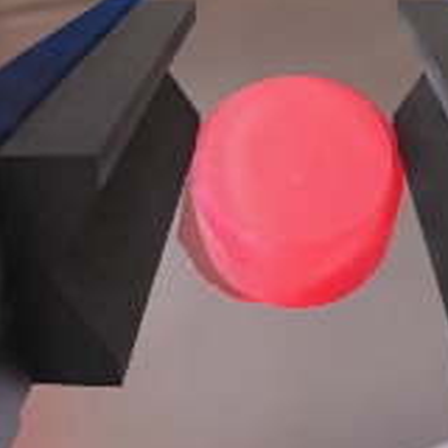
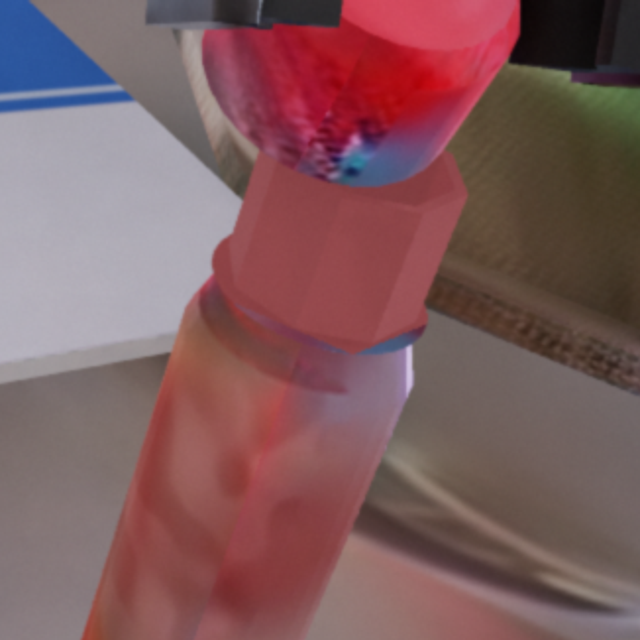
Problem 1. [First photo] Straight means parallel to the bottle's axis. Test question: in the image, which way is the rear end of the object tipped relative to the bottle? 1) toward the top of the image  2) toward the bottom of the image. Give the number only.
1
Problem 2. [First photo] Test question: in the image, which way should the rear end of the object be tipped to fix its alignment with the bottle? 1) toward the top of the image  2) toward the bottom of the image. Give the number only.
2
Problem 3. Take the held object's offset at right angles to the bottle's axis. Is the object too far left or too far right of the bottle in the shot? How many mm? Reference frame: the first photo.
Right, 7.7 mm
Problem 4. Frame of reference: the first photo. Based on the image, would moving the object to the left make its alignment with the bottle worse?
No
